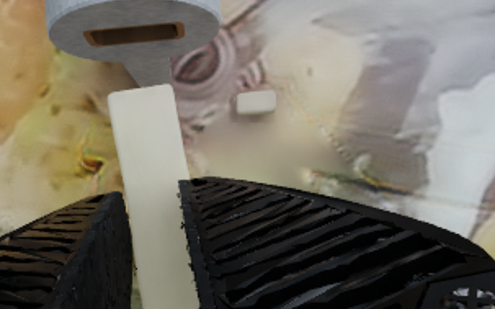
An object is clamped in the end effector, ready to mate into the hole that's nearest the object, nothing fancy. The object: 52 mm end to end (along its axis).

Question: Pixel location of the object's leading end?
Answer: (139, 89)

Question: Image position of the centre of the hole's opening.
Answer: (135, 34)

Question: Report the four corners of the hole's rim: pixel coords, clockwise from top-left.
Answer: (88, 31), (175, 22), (178, 37), (97, 45)

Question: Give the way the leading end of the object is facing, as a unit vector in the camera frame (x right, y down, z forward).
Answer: [-0.17, -0.99, 0.04]

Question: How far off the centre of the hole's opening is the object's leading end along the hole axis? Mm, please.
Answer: 9.0 mm

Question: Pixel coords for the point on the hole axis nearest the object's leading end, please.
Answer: (138, 86)

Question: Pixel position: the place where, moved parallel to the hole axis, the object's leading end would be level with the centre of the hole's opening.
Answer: (136, 38)

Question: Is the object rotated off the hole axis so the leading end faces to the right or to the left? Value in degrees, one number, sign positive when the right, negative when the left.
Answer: -6

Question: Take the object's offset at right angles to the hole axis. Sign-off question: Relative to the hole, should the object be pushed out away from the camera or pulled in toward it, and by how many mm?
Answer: In toward the camera, 1.9 mm

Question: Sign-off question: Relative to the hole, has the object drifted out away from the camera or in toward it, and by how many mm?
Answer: Out away from the camera, 1.9 mm
